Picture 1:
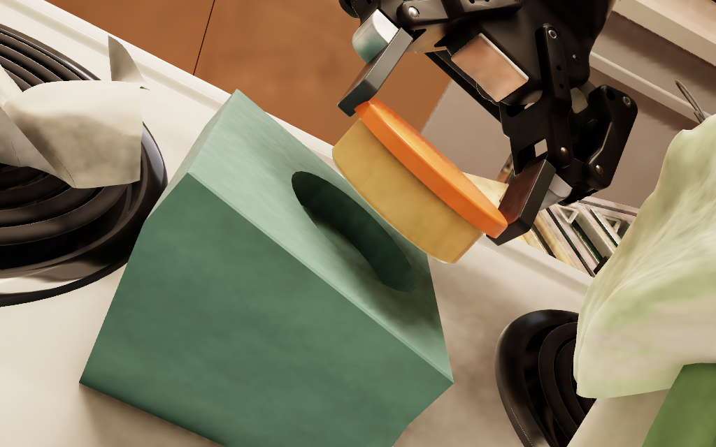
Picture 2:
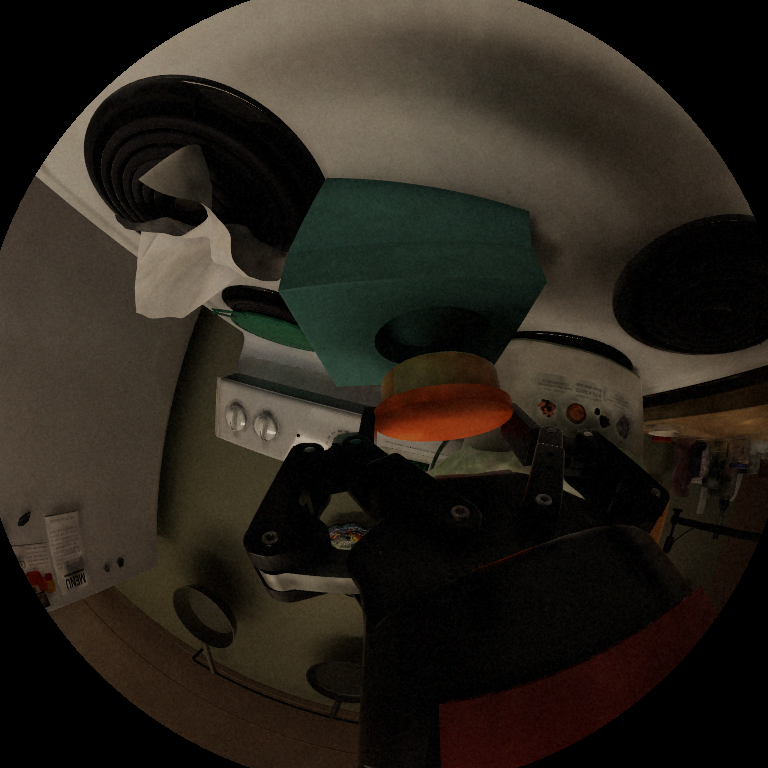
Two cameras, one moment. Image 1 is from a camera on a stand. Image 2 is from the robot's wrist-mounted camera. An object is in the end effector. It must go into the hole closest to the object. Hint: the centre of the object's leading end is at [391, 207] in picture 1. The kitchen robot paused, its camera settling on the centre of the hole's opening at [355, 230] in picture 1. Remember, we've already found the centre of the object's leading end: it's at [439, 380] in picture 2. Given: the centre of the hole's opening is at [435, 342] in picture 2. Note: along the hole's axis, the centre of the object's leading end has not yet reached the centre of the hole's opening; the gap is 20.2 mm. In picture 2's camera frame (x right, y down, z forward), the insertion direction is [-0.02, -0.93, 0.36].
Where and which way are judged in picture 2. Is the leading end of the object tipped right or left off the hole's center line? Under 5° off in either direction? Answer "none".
none
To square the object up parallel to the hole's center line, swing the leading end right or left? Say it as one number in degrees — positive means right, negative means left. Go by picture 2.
1
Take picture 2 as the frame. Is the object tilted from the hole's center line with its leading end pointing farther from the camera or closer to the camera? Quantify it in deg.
4° farther
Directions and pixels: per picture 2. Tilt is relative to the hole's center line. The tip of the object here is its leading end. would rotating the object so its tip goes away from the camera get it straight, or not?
no
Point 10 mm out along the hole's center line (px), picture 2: [436, 357]
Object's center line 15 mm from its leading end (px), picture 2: [442, 404]
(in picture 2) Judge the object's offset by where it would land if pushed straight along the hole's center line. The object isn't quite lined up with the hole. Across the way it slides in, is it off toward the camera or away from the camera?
away
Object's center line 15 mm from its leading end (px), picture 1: [416, 181]
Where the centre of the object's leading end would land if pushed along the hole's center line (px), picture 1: [358, 241]
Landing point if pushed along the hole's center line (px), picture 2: [436, 349]
